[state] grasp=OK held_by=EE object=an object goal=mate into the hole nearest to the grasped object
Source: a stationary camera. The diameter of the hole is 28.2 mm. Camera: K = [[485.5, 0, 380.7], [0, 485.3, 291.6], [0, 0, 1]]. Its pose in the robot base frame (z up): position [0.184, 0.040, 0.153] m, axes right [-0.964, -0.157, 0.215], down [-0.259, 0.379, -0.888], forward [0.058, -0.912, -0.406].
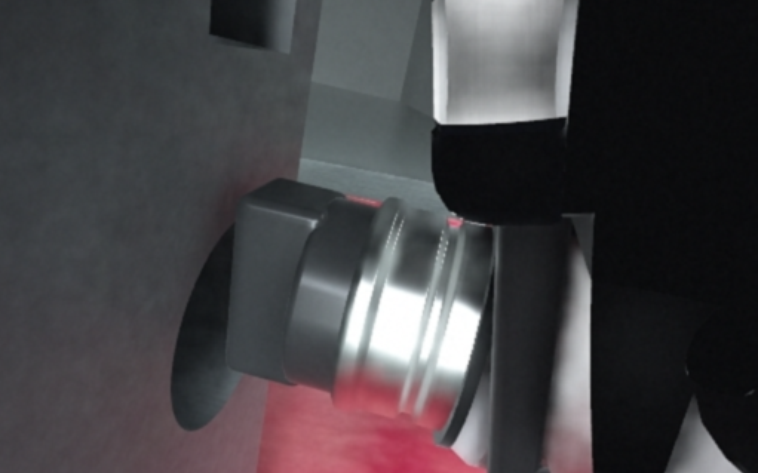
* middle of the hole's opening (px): (231, 321)
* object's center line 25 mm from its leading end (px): (458, 326)
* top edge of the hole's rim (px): (262, 217)
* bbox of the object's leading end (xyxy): [220, 173, 274, 372]
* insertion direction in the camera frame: [-0.96, -0.26, 0.06]
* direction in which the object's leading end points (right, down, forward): [-0.97, -0.25, 0.07]
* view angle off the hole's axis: 71°
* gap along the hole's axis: 2 mm
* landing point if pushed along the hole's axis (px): (228, 266)

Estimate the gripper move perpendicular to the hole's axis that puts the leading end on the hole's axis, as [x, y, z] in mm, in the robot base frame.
[0.0, -2.5, -8.6]

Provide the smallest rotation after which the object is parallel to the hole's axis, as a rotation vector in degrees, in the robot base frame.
[0, -1, 0]

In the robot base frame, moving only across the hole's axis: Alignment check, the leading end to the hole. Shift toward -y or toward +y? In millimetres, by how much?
-y, 2 mm

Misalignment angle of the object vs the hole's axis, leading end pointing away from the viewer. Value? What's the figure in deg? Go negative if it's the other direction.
1

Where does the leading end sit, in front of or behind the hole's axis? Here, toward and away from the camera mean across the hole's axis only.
in front

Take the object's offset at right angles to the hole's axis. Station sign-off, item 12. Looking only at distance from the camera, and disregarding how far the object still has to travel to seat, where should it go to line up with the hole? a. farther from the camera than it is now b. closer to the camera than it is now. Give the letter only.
a

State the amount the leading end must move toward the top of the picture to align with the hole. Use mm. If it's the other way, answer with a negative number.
-6
